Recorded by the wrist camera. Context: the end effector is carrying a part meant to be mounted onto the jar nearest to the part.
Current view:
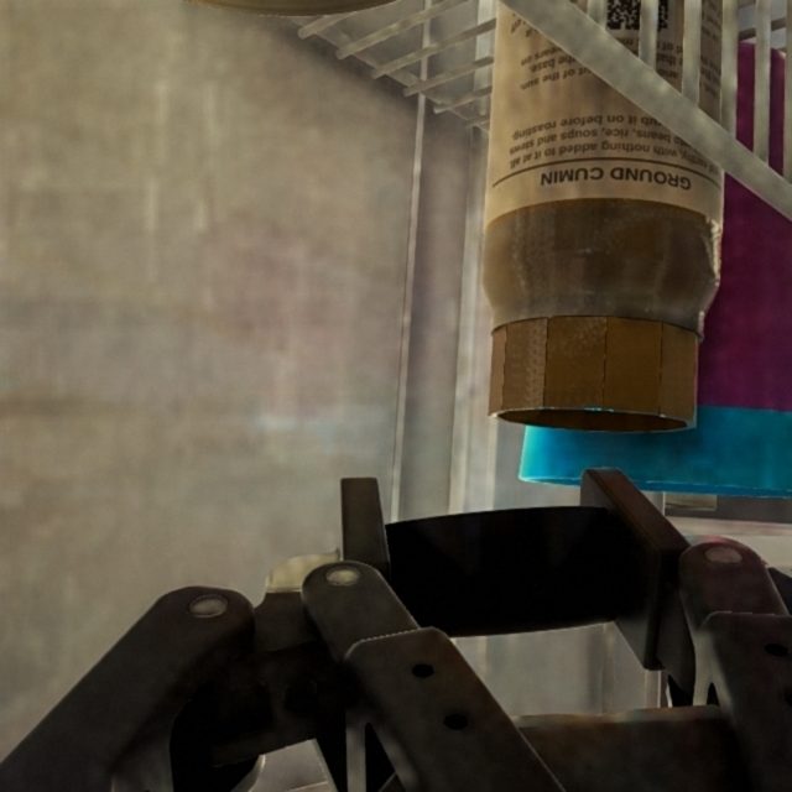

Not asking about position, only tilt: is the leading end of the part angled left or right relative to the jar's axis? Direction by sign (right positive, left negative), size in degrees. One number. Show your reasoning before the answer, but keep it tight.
Leading end at (488, 520)
10 mm back along its center line: (493, 574)
If it were straight, that would be at (484, 574)
The difference has a component of 9.2 px right
At about 5.44 px/mm, that's 9.2 / 5.44 = 1.7 mm
Its back end leans asin(1.7 / 10) = 10° that way, so its leading end points left
Answer: -10
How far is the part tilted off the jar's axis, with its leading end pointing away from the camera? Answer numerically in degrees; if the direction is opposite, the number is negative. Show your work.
If it were straight, the part would be seen about 91° from end-on
It's seen about 86° from end-on
Its back end leans 91 - 86 = 5° closer to the camera, so its leading end points farther from the camera
Answer: 5
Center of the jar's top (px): (591, 422)
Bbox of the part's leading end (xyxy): [372, 505, 607, 532]
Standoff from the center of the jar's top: 19.5 mm
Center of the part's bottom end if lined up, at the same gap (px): (586, 527)
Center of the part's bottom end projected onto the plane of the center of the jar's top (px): (494, 416)
